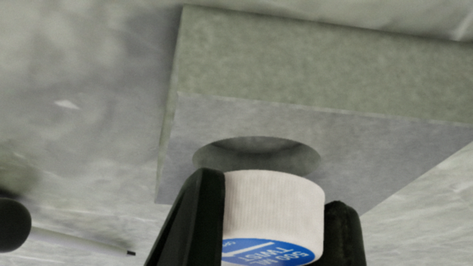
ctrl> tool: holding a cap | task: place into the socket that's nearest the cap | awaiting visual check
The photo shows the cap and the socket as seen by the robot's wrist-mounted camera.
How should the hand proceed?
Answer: Tilt the cap's rear end 3° right and 2° away from the camera, pivoting on its leading end. Shift the cap 1.5 mm left and 2.8 mm toward the camera. Then guide it straight in.

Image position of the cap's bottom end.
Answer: (262, 193)

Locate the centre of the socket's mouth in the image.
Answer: (256, 162)

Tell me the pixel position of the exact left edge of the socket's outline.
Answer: (192, 162)

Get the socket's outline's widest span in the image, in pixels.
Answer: 128 px

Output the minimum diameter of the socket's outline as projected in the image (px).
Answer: 47 px

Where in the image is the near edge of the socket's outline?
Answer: (255, 136)

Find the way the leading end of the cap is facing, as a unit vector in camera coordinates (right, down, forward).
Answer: [0.08, -0.89, 0.45]

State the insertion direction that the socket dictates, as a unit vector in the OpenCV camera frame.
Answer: [0.02, -0.91, 0.42]

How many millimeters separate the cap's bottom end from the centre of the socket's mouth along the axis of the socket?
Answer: 7.0 mm

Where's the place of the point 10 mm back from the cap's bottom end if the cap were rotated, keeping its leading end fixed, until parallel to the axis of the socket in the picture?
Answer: (262, 234)

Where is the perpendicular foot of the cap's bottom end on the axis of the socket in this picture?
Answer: (256, 189)

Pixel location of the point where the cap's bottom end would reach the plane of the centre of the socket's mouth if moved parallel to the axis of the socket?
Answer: (262, 166)
